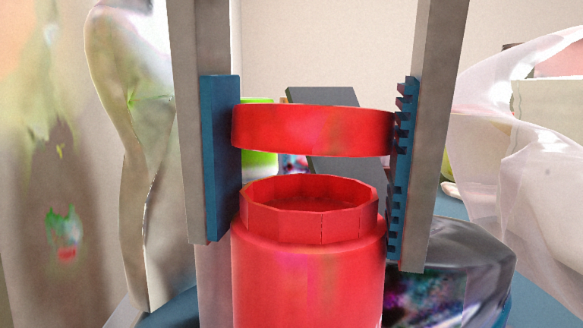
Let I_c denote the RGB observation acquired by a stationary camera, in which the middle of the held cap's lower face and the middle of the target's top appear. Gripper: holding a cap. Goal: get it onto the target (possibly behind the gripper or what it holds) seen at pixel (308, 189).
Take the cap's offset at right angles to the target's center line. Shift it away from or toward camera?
Toward
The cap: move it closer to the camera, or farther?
Closer
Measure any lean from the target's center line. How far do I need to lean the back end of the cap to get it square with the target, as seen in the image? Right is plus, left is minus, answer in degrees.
-2°
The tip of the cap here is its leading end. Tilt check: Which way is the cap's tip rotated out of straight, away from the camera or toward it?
The tip is rotated 6° toward the camera.
